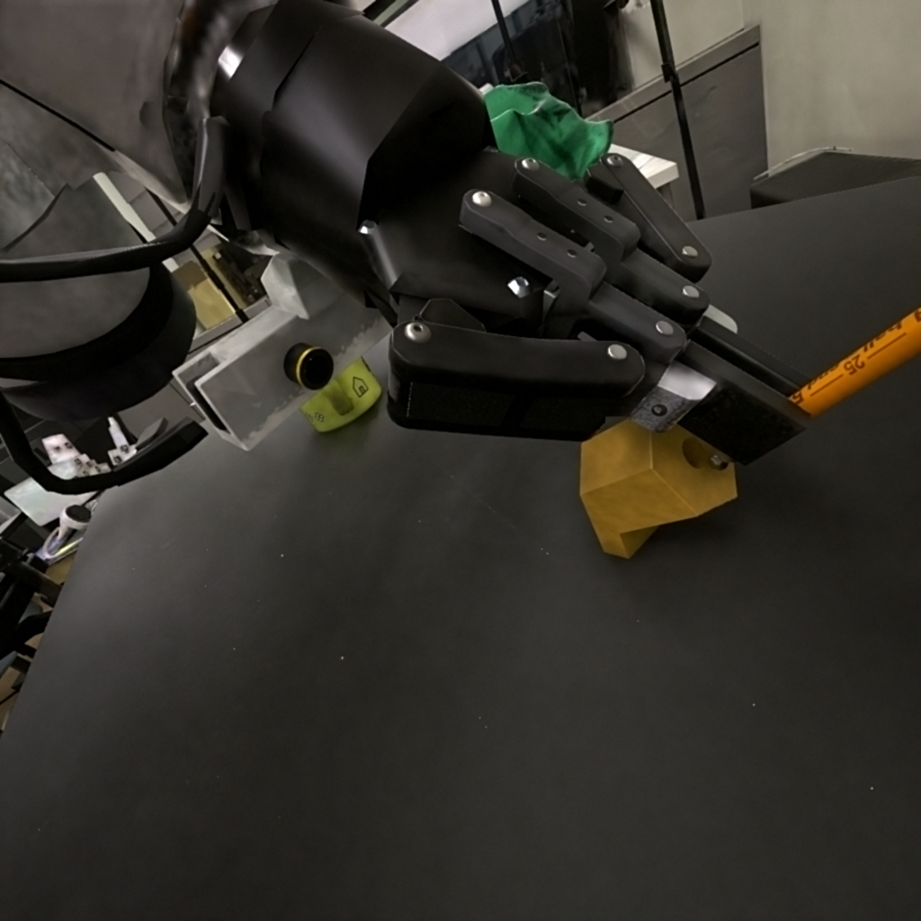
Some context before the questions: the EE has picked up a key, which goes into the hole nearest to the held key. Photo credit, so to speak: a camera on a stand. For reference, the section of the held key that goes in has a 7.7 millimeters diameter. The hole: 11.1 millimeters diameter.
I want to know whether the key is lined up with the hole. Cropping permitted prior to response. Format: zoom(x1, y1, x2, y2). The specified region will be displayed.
zoom(660, 410, 770, 520)
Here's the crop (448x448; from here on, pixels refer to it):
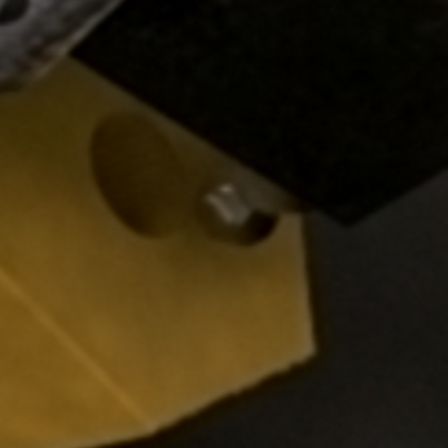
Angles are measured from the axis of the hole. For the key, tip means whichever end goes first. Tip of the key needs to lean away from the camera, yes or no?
No
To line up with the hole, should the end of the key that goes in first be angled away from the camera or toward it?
toward
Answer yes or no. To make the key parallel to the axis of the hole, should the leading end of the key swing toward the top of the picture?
yes
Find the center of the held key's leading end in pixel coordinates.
(217, 219)
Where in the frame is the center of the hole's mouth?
(140, 174)
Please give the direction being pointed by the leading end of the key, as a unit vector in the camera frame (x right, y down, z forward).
[-0.21, 0.46, 0.86]
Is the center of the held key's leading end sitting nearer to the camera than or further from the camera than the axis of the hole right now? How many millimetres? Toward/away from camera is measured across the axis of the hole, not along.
3.0 mm further
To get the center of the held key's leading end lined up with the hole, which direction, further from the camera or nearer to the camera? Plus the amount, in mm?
3.0 mm nearer
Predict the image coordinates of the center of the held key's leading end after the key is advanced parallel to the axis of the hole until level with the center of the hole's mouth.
(190, 228)
